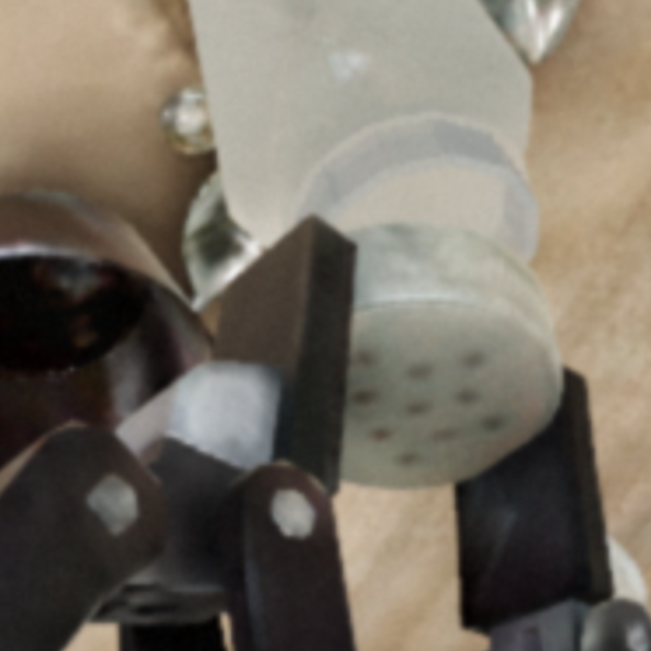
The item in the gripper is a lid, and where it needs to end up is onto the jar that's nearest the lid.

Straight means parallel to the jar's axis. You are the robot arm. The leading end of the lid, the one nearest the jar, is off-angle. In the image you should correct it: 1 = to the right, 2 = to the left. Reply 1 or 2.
2

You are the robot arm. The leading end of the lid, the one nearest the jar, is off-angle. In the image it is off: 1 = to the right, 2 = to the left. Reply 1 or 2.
1

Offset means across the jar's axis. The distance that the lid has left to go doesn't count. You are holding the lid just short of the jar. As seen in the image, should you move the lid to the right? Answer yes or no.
Yes

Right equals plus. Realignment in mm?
6.5 mm

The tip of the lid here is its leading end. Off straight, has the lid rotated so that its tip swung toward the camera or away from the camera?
Away from the camera

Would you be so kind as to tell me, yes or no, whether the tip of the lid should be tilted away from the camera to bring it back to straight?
No

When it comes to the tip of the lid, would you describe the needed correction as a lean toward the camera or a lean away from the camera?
Toward

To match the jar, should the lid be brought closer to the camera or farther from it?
Closer
